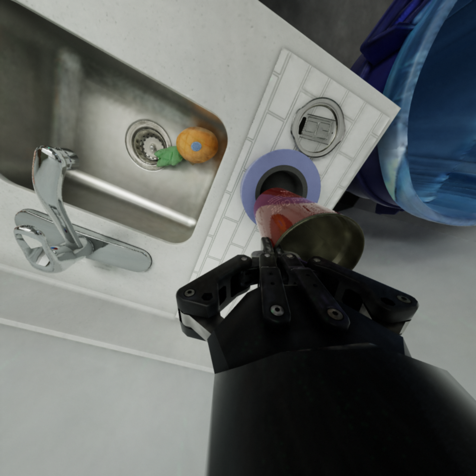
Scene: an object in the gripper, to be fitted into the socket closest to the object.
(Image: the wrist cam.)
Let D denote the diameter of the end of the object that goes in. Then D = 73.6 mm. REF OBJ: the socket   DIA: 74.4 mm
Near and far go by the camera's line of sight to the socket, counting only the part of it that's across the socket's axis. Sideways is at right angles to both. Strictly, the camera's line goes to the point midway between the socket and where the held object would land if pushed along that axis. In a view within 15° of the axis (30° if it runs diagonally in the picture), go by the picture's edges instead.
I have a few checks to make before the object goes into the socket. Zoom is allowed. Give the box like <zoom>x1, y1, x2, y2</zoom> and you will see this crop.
<zoom>220, 130, 350, 260</zoom>
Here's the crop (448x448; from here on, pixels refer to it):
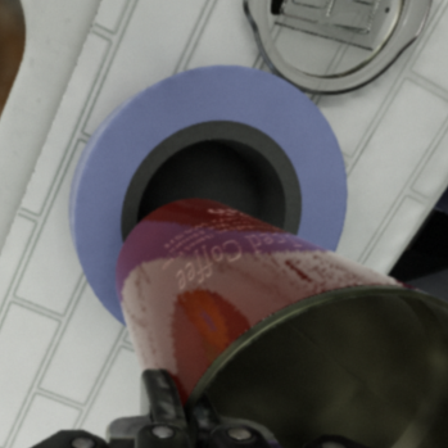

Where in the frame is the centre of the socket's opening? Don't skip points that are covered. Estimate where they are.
(211, 219)

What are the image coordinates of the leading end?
(185, 271)

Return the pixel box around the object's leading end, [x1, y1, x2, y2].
[114, 197, 255, 336]

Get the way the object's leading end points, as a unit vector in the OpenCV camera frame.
[-0.10, -0.48, 0.87]

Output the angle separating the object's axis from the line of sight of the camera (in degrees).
26

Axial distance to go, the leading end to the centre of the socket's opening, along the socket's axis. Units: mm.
16.7 mm

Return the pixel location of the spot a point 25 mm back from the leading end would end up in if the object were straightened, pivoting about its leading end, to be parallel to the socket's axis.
(199, 282)

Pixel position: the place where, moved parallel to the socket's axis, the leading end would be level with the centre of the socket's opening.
(177, 264)

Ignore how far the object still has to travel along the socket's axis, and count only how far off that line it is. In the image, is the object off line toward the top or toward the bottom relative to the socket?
Toward the bottom

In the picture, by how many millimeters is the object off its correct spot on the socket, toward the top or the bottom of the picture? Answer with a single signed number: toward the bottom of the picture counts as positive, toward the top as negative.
+26.8 mm

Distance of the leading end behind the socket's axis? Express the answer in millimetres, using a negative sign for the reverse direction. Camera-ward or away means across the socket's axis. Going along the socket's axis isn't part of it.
-2.5

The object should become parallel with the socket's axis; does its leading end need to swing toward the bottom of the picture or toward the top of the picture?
down

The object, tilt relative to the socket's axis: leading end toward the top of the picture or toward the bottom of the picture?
up

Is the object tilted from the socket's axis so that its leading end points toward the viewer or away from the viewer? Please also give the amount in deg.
6° toward
